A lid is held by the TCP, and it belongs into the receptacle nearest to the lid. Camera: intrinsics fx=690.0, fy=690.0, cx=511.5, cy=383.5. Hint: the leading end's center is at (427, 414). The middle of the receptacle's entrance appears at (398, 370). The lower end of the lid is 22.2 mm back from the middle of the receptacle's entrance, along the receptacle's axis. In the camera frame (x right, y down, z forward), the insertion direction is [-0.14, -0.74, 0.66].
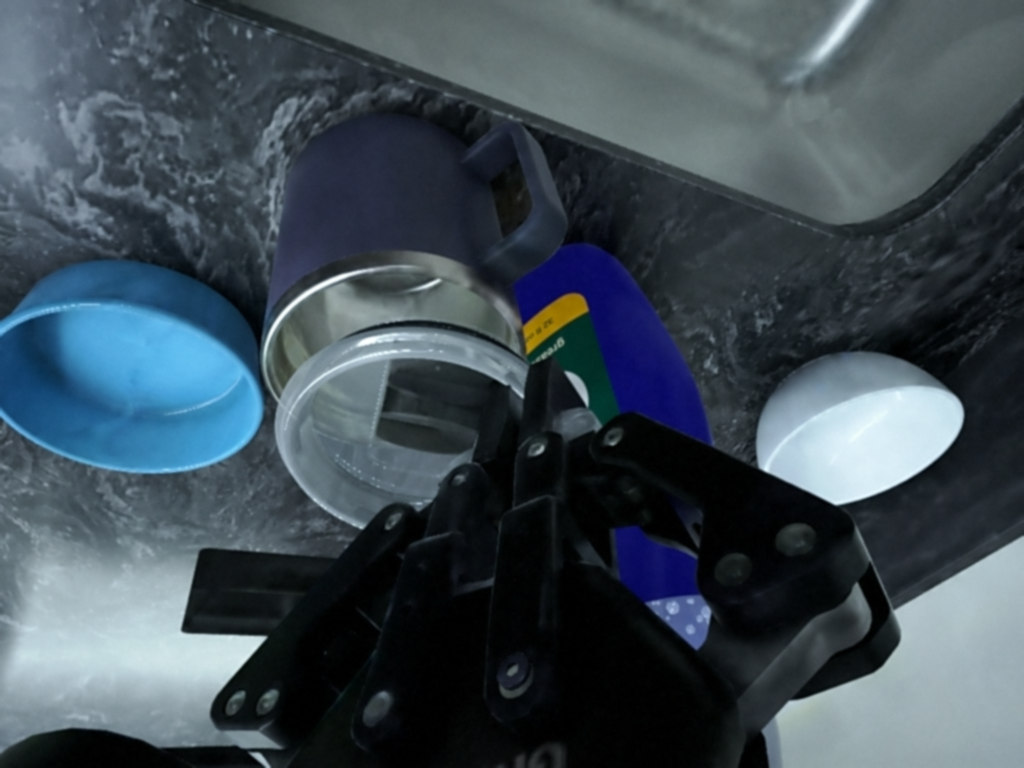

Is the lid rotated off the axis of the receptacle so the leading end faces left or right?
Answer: Right
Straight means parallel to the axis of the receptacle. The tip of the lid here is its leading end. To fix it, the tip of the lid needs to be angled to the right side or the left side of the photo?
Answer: It needs to be angled to the left side.
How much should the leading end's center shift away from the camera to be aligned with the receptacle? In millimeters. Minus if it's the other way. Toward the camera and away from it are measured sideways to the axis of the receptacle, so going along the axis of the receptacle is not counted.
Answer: 2.1
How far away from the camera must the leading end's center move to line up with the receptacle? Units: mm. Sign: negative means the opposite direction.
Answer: 2.1
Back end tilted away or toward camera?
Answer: toward
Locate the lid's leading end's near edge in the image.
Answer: (426, 315)
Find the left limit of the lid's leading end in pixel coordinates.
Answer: (305, 410)
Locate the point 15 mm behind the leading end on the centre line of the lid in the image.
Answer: (423, 448)
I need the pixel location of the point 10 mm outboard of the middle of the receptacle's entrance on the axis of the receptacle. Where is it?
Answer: (399, 392)
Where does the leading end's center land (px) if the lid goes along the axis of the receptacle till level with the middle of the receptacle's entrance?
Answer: (424, 365)
